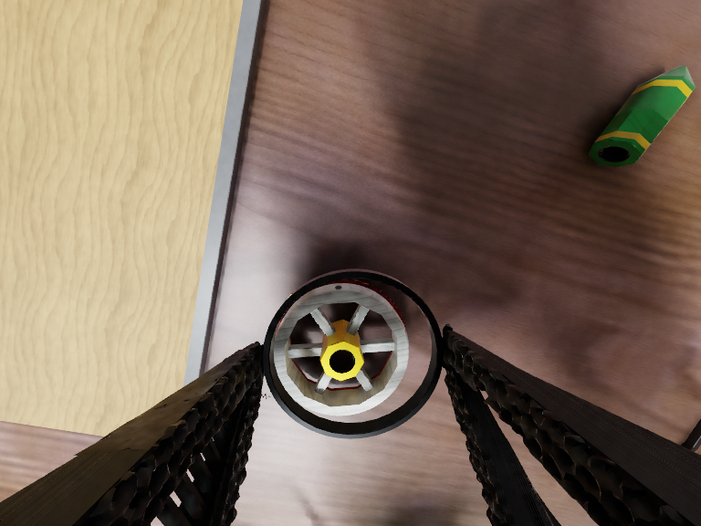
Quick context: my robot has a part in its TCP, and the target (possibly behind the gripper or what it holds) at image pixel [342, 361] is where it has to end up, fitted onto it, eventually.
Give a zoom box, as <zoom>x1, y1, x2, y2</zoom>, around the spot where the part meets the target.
<zoom>210, 200, 470, 460</zoom>
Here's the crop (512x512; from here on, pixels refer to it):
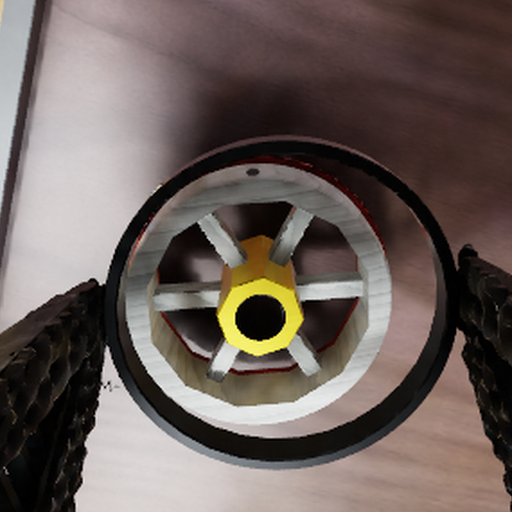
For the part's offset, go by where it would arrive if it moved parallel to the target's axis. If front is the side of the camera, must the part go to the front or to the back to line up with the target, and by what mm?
To the back, 8 mm.
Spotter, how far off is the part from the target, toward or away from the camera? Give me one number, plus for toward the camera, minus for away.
+8 mm
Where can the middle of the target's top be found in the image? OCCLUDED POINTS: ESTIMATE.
[260, 318]
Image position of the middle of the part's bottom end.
[282, 300]
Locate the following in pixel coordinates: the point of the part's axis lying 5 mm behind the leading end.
[284, 313]
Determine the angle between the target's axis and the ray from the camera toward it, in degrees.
33 degrees
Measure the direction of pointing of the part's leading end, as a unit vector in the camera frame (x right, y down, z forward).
[-0.04, -0.16, 0.99]
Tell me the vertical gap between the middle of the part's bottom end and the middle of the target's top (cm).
0.7 cm
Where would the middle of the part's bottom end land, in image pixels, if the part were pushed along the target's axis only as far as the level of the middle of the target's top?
[280, 283]
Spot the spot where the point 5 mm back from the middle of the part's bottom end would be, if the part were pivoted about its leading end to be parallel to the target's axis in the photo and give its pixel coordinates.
[284, 313]
